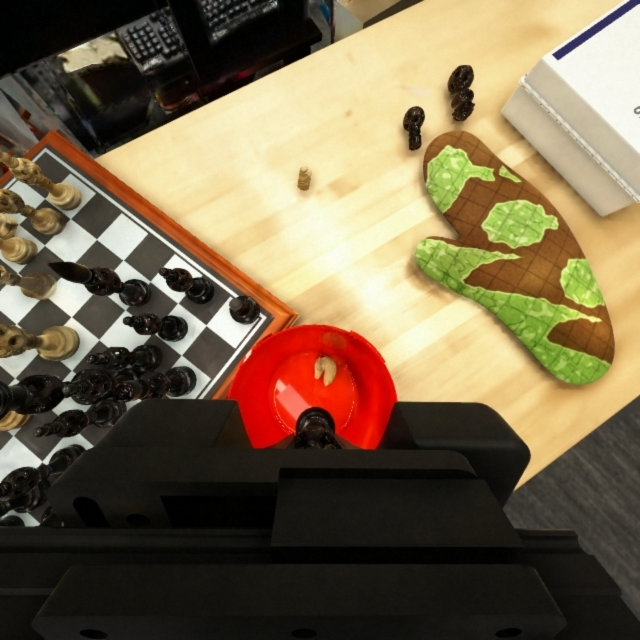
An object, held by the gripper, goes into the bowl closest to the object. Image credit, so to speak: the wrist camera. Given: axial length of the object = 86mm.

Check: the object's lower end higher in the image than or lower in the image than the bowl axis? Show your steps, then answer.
Leading end at (315, 427), bowl at (313, 409)
Gap along the axis ≈ 3.4 mm
Pushed straight in, it lands at (315, 426)
Its miss has a component of 16.6 px toward the bottom of the picture
Scale that way ≈ 1.33 px/mm
Offset = 16.6 / 1.33 = 12.5 mm
=> Lower

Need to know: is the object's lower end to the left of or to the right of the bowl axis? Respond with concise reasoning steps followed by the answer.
Leading end at (315, 427), bowl at (313, 409)
Gap along the axis ≈ 3.4 mm
Pushed straight in, it lands at (315, 426)
Its miss has a component of 2.0 px to the right
Scale that way ≈ 1.27 px/mm
Offset = 2.0 / 1.27 = 1.6 mm
=> Right
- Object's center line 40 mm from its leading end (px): (316, 445)
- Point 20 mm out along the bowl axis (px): (313, 415)
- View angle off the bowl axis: 12 degrees
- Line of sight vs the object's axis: 15 degrees
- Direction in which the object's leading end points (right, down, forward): [-0.03, 0.16, 0.99]
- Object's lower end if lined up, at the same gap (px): (313, 410)
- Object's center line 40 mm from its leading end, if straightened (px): (315, 446)
